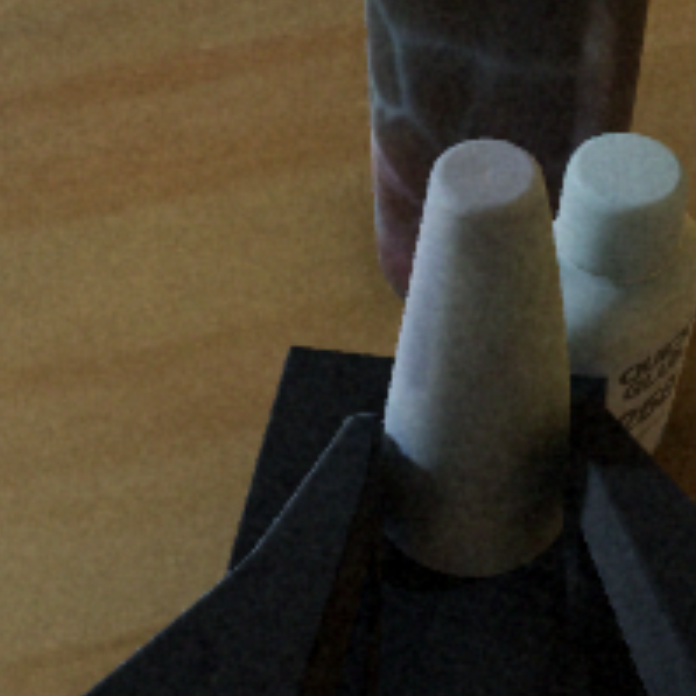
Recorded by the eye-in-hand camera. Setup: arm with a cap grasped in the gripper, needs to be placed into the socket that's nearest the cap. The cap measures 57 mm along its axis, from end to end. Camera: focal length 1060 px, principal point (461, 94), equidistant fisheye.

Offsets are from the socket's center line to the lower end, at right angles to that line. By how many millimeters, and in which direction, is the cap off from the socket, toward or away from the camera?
3.0 mm toward the camera

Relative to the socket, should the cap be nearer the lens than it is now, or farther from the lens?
Farther

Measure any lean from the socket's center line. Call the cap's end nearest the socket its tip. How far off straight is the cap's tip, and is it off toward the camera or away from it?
5°, away from the camera

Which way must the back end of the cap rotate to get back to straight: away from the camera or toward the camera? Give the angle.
Away from the camera, 5°

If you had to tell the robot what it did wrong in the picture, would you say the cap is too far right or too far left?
I'd say it's too far right.

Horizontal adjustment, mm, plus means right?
-5.2 mm
